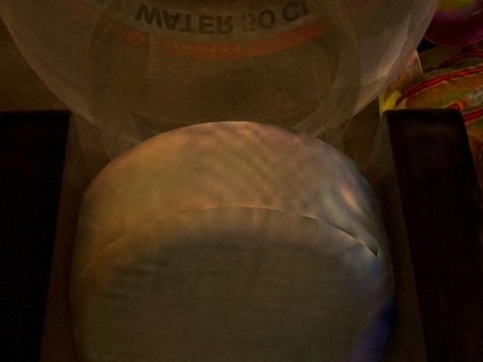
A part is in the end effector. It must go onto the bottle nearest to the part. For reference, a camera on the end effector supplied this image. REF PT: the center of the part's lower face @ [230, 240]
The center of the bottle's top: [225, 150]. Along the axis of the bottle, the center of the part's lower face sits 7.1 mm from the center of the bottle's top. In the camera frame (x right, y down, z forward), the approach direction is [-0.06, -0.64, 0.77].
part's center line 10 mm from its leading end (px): [233, 328]
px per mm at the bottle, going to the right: 10.4
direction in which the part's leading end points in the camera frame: [-0.06, -0.58, 0.81]
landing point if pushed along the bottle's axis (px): [228, 184]

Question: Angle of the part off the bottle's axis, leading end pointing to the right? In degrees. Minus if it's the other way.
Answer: +0.1

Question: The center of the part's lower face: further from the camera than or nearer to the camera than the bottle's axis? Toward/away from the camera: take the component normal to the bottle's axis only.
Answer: further

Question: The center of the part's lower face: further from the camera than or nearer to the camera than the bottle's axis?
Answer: further

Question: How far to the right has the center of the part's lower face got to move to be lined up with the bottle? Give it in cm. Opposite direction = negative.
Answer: -0.02

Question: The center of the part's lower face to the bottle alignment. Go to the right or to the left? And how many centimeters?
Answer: left, 0.02 cm

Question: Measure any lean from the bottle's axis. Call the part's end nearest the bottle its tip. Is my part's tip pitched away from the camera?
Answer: Yes.

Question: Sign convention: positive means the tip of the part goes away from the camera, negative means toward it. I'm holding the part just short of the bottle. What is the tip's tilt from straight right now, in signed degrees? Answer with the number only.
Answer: 4.2
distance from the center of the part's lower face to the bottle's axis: 0.48 cm
